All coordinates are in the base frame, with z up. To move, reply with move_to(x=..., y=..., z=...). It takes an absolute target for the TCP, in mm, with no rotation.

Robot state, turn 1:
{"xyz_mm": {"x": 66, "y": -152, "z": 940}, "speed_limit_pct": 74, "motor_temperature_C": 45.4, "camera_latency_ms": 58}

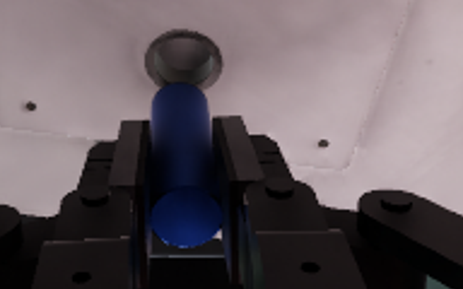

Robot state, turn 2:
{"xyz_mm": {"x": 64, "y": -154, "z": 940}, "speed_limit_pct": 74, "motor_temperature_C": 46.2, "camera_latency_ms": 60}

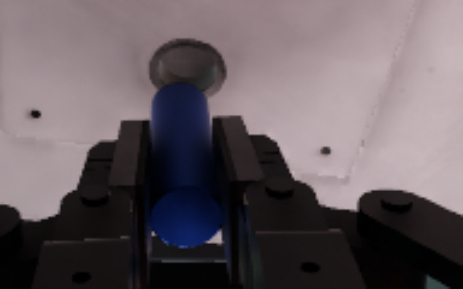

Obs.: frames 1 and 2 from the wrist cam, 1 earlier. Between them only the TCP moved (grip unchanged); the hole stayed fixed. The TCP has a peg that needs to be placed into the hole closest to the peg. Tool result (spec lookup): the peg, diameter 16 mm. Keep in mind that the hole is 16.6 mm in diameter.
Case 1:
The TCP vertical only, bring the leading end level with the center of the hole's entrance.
move_to(x=64, y=-154, z=929)

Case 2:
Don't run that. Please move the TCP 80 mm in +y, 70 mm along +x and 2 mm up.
move_to(x=134, y=-74, z=942)
